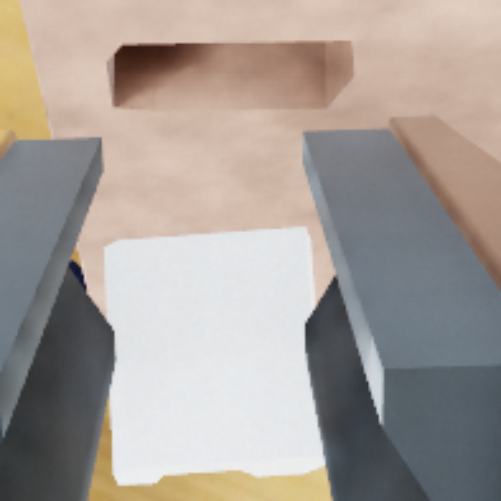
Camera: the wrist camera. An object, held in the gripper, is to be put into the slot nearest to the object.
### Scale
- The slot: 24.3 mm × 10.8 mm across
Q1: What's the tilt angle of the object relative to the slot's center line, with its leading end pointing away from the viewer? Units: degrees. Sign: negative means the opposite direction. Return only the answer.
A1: -7
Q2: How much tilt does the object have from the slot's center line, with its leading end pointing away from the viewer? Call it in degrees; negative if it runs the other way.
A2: -7
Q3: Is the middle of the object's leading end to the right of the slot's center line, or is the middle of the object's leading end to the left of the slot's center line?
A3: Left
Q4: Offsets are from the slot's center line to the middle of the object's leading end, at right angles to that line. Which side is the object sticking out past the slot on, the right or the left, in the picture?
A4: left
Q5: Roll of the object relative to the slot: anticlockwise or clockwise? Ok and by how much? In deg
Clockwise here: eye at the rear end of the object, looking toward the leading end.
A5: Anticlockwise, 2°
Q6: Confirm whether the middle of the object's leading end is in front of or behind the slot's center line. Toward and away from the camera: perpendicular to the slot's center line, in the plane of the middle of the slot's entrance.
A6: Behind
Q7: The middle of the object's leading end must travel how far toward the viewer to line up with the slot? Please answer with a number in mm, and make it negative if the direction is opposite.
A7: 0.7
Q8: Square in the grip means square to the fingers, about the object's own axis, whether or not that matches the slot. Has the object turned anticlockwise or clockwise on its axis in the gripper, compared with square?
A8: Anticlockwise
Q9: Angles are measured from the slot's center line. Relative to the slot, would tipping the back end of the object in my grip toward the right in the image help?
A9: No
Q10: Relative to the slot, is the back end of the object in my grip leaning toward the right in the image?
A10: Yes
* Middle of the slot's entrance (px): [231, 77]
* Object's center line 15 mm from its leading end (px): [216, 398]
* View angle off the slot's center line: 54°
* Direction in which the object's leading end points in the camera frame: [-0.06, -0.98, 0.20]
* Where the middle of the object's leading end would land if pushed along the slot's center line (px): [208, 82]
